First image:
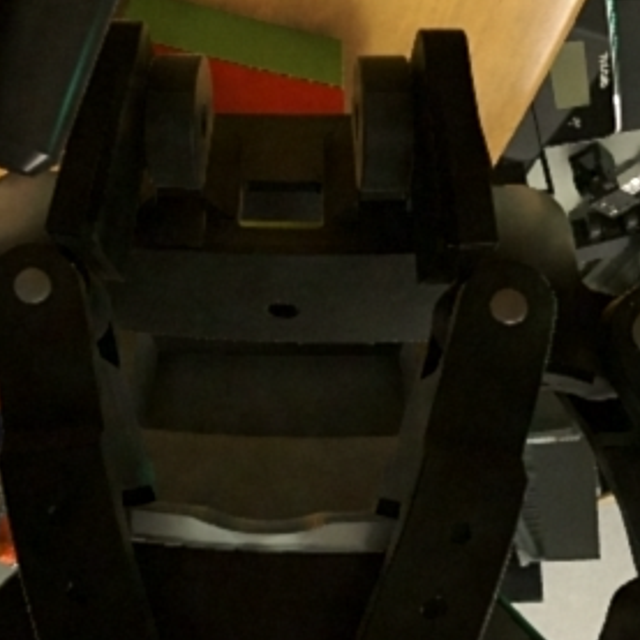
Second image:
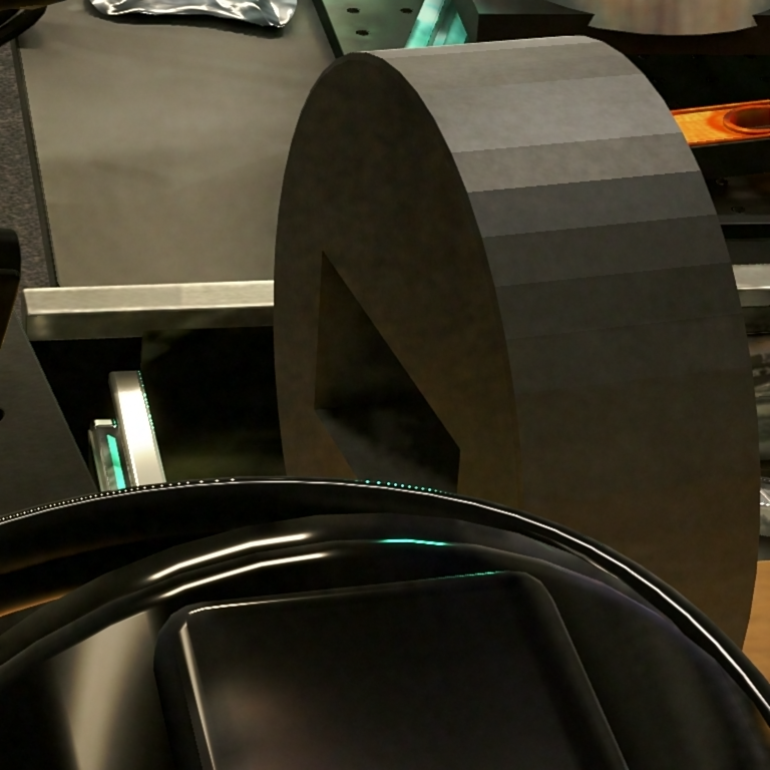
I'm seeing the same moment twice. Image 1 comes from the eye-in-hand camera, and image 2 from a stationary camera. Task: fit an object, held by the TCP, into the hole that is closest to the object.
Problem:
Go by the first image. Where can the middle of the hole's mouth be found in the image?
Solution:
(275, 377)

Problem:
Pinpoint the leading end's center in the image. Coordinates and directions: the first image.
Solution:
(284, 274)

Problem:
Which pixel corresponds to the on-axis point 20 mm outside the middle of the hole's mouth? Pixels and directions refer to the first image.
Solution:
(273, 354)

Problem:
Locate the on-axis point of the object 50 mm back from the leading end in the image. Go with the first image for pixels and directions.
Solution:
(279, 98)

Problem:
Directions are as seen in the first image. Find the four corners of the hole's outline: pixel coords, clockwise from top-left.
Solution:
(140, 312), (414, 317), (423, 434), (125, 428)

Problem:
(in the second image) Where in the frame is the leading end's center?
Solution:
(72, 477)

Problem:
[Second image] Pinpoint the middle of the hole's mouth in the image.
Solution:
(381, 426)

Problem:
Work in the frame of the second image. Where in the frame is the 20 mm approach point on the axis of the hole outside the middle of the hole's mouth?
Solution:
(279, 438)

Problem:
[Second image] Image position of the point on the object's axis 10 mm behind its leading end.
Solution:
(19, 490)

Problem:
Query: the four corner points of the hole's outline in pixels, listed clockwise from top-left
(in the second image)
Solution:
(322, 249), (461, 446), (446, 619), (313, 409)

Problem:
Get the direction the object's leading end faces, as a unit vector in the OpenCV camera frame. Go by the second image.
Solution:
[0.94, -0.25, 0.24]

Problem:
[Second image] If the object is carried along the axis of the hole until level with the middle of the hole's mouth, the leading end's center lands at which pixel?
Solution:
(374, 440)

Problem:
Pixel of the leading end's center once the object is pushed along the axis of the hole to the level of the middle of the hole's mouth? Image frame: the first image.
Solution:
(287, 361)

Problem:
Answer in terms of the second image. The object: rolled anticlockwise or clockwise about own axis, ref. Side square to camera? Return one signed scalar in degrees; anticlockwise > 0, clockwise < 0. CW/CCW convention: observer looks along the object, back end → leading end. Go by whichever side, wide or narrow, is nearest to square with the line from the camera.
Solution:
-33

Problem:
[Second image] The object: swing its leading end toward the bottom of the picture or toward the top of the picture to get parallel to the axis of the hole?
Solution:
Down

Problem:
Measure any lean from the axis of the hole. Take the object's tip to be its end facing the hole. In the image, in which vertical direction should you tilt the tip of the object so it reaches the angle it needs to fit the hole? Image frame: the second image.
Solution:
Down

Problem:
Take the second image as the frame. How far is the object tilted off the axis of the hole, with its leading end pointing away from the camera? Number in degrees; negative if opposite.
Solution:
-4

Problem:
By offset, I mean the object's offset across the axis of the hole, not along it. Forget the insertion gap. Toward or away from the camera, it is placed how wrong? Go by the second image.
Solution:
Too far away from the camera

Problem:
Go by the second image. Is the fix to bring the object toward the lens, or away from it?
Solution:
Toward the lens, 5.3 mm.

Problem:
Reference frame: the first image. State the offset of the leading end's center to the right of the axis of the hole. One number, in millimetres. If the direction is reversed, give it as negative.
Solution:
3.5

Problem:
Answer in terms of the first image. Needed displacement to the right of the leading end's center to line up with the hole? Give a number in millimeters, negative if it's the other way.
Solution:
-3.5
